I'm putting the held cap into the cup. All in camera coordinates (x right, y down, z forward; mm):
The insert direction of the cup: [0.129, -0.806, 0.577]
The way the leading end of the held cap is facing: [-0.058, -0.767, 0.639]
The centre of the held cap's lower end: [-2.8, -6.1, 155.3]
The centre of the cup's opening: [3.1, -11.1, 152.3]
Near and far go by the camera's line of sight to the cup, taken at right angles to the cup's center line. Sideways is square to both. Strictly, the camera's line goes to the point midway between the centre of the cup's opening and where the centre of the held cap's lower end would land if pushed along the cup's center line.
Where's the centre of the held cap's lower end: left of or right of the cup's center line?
Left
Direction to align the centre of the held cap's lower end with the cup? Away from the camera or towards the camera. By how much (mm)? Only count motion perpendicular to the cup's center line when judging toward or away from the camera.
5.9 mm towards
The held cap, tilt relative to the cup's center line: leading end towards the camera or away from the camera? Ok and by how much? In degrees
5° away
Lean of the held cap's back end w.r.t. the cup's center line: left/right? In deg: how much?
10° right
